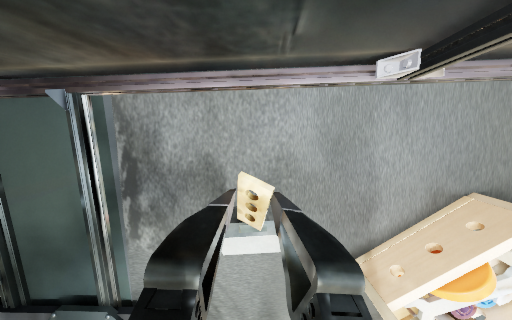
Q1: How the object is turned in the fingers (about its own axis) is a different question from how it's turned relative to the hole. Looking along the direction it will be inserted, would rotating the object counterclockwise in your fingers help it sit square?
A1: Yes
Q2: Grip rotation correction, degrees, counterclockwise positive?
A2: +25°
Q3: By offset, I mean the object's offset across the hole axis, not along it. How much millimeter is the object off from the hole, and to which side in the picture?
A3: 2.1 mm to the left
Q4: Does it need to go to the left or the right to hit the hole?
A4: right
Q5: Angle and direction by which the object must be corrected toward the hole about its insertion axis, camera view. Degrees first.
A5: 28° counterclockwise
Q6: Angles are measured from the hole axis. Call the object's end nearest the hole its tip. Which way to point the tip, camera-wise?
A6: Toward the camera.
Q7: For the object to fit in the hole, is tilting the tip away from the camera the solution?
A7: No
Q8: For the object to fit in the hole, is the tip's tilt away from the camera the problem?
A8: Yes
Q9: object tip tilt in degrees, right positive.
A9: -10
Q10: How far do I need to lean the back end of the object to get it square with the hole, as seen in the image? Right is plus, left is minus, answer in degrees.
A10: -10°
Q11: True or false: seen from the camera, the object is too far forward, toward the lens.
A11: True
